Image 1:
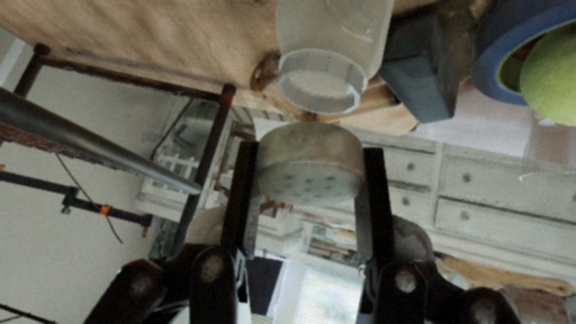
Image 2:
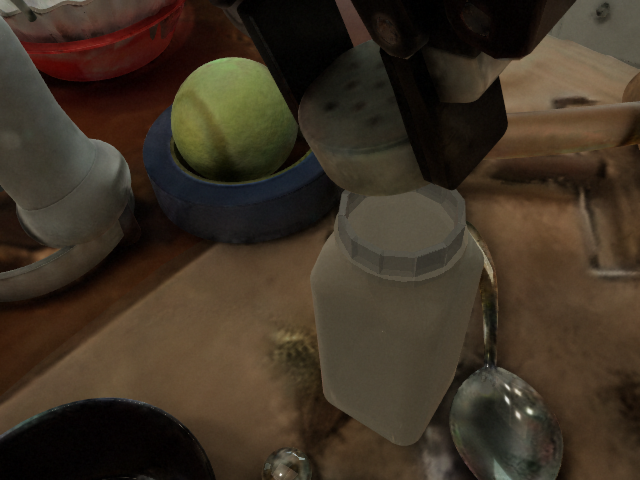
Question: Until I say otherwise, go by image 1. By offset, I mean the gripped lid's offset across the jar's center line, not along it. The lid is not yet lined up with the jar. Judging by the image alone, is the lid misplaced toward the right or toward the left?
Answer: Toward the right
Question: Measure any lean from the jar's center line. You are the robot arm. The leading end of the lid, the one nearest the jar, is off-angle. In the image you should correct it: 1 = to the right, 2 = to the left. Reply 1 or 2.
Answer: 1
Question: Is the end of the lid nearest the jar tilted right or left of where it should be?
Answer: left
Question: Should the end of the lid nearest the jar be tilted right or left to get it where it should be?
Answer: right
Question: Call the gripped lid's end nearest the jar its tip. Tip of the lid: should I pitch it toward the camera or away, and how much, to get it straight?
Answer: Toward, 17°
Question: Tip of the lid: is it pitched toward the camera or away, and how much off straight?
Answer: Away, 17°
